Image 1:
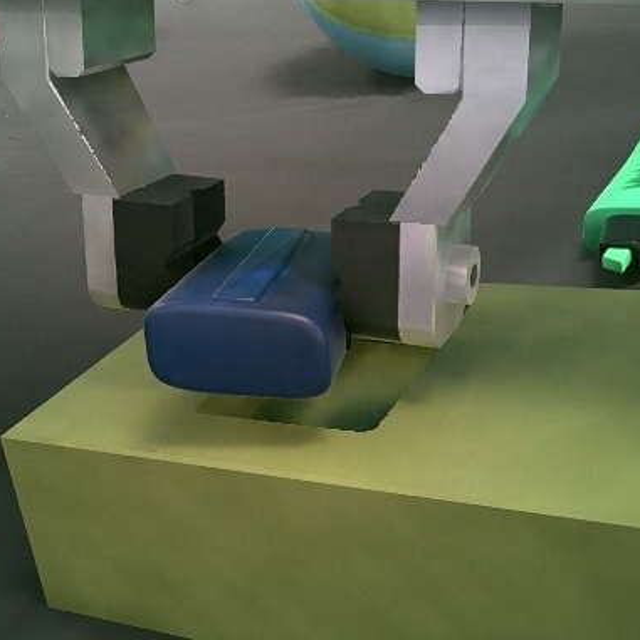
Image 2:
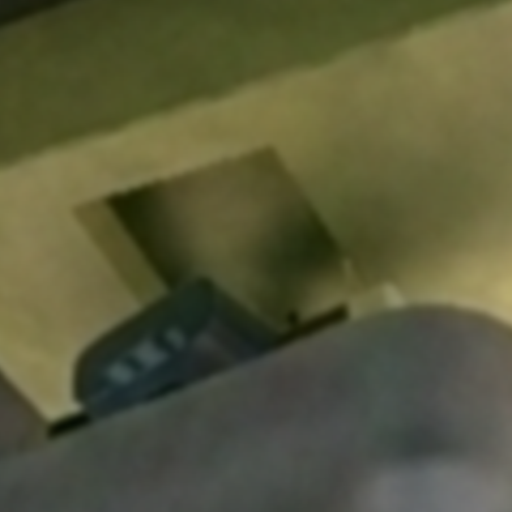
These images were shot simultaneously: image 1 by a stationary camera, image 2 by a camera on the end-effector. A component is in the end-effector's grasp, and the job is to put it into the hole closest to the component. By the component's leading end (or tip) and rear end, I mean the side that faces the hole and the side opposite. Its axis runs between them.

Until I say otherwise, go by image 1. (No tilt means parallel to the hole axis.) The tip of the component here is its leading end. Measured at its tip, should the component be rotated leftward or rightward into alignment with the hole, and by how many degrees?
Rightward, 8°
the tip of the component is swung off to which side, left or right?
left
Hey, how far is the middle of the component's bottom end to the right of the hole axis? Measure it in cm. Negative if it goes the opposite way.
-1.01
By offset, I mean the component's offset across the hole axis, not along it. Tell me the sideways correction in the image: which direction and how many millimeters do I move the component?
Right, 10.1 mm
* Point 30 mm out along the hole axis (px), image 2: [235, 487]
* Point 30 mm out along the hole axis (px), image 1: [313, 168]
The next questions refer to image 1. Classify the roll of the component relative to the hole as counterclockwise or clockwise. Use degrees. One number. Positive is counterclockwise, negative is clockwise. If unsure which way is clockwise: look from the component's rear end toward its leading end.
15
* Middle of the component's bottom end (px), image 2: [239, 381]
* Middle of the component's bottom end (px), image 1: [272, 345]
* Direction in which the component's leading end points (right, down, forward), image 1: [0.02, 0.93, 0.36]
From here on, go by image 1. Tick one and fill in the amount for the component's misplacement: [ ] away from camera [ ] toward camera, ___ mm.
Toward camera, 7.0 mm
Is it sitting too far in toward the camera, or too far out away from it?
Too far in toward the camera
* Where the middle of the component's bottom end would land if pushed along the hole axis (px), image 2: [240, 341]
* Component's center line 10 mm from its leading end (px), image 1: [270, 280]
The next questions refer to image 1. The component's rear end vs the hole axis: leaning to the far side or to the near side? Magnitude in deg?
Far side, 1°
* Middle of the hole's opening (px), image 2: [241, 284]
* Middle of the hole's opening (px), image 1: [342, 355]
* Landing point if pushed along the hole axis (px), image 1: [279, 386]
